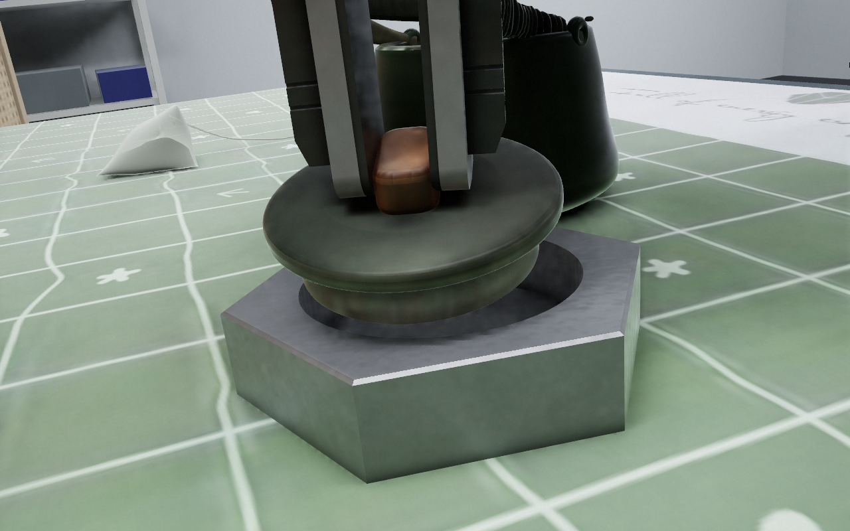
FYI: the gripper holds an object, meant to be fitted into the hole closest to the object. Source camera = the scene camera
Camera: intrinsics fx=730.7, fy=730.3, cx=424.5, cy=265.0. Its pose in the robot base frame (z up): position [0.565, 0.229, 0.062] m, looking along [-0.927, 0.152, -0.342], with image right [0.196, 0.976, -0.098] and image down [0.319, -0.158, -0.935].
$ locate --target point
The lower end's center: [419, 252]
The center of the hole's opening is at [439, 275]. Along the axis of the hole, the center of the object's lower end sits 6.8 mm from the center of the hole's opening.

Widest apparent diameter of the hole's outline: 285 px
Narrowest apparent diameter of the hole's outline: 103 px
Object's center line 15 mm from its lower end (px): [410, 187]
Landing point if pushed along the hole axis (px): [422, 282]
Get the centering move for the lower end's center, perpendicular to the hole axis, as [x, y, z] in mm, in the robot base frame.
[-2.3, 4.1, 0.0]
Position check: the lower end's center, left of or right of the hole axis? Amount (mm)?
Left, 3.7 mm
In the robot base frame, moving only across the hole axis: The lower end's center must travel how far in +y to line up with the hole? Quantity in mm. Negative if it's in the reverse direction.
+4.1
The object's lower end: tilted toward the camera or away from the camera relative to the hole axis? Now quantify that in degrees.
Away, 13°
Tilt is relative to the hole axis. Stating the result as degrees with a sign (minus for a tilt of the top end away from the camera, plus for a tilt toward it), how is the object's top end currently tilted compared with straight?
+13°
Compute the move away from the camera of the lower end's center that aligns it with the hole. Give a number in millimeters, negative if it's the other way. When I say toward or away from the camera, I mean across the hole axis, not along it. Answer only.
+3.0
